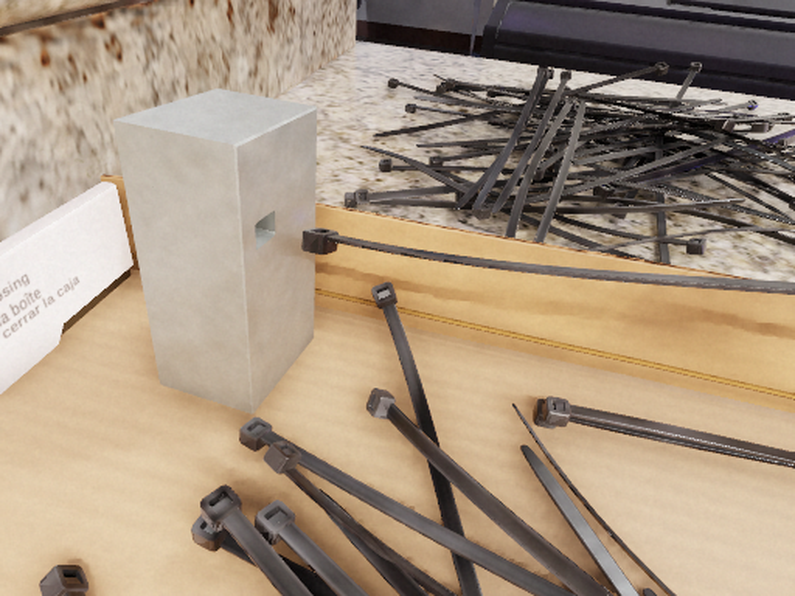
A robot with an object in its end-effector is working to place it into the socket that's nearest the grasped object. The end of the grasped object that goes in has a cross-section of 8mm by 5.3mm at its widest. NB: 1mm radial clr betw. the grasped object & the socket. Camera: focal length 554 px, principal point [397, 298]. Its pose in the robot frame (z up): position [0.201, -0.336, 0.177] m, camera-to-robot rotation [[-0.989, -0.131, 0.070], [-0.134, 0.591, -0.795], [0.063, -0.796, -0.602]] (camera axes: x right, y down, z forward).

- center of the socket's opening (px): [265, 229]
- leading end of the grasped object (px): [306, 238]
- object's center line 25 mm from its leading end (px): [400, 250]
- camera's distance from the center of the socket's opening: 14.6 cm
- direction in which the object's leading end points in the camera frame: [-0.94, -0.15, 0.29]
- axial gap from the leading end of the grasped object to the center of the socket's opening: 11.3 mm
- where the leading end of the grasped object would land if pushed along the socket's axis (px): [266, 228]
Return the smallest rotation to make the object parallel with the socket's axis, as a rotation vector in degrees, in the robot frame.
[-1, -7, 0]
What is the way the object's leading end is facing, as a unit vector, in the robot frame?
[0.97, -0.19, -0.12]
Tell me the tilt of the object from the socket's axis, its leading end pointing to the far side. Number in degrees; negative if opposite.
+4
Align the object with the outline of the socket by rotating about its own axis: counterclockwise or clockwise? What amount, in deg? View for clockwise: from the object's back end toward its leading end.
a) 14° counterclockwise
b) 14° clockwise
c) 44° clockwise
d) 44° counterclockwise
a
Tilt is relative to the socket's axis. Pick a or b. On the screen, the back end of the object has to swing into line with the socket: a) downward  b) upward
a
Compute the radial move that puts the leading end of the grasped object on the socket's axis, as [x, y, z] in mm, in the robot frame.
[0.1, 0.3, -0.1]
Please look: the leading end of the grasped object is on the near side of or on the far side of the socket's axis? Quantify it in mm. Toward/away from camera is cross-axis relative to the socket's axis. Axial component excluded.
0.2 mm to the far side
